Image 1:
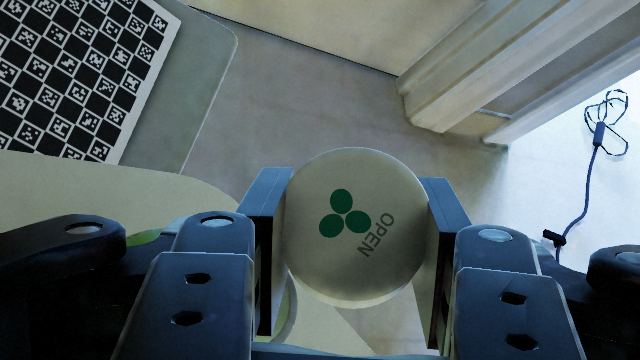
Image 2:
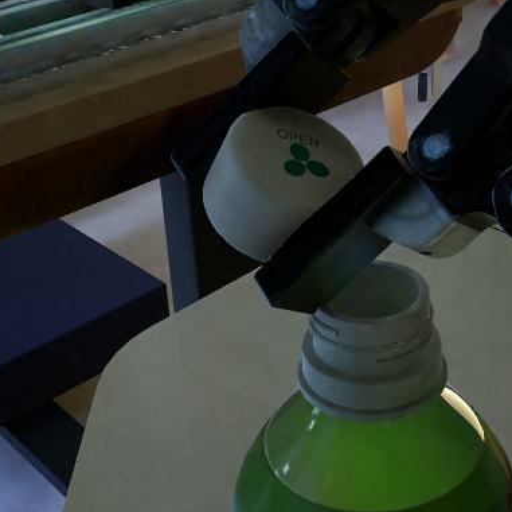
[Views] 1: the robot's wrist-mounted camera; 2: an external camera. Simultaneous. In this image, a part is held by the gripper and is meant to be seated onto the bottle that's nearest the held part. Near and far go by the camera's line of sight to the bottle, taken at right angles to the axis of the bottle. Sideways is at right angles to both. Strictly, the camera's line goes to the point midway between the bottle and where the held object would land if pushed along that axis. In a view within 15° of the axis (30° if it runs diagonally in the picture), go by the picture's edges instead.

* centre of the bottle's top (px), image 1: (246, 299)
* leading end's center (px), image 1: (352, 237)
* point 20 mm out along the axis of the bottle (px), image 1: (283, 278)
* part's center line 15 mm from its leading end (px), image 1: (354, 222)
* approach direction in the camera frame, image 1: [-0.45, 0.35, 0.82]
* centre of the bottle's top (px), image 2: (370, 290)
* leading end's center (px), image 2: (270, 212)
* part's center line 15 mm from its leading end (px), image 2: (296, 163)
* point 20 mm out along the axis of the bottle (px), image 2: (367, 205)
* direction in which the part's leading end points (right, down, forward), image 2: [-0.39, 0.70, 0.60]
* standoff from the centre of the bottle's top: 16.6 mm
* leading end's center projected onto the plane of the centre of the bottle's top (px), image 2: (274, 281)
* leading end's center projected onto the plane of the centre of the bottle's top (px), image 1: (317, 257)
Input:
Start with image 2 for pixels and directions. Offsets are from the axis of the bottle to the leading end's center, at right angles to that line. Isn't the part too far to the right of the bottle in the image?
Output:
No
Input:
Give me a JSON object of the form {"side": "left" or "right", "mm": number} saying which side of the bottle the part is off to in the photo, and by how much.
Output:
{"side": "left", "mm": 20.0}
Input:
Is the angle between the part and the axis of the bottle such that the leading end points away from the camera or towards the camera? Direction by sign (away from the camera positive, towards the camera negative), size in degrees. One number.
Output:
17.6
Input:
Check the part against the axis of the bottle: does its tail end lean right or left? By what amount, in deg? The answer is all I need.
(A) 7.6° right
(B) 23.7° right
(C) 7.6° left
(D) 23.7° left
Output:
B
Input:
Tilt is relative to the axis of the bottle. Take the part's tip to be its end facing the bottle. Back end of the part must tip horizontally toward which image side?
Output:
Left
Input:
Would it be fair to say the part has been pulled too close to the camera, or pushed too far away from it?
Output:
pushed
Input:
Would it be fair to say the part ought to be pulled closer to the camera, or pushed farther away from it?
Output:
pulled
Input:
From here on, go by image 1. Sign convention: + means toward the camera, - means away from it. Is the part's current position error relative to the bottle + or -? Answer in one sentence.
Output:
The error is -.
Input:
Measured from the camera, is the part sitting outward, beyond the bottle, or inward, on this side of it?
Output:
Outward
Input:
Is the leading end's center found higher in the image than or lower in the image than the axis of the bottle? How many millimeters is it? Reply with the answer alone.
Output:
higher, 0.5 mm
